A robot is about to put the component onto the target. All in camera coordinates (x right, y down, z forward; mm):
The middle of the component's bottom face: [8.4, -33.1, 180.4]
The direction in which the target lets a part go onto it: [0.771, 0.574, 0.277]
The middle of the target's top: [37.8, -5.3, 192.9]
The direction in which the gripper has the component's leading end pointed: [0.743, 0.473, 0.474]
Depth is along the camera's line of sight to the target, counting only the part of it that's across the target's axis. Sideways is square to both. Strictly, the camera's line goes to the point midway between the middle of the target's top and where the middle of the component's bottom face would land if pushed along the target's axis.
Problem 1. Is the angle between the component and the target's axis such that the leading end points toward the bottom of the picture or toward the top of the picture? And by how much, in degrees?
2° up
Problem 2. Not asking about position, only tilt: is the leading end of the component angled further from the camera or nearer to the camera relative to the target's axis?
further
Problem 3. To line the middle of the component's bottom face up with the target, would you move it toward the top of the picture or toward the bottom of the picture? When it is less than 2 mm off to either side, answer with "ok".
down
